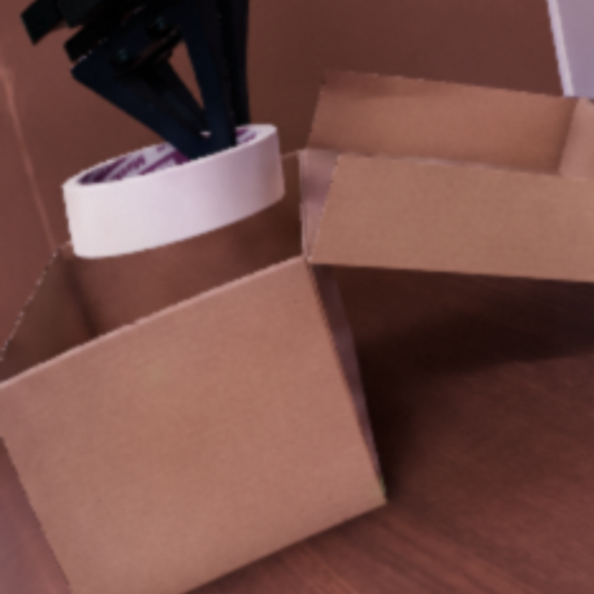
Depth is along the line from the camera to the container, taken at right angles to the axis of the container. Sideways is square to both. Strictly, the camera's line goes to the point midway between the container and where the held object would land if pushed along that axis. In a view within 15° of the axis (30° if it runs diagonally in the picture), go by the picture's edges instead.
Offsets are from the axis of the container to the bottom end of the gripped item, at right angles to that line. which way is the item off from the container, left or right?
right
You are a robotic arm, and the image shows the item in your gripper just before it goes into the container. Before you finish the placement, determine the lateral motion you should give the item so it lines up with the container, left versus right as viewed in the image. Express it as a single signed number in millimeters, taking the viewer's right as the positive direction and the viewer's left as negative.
-11.1 mm
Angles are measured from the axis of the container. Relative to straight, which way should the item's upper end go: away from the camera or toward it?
Its upper end should go toward the camera.
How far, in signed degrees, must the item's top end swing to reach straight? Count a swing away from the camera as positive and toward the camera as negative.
-2°
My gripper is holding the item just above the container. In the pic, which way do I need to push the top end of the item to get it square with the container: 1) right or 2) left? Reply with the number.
2
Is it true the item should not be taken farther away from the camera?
No
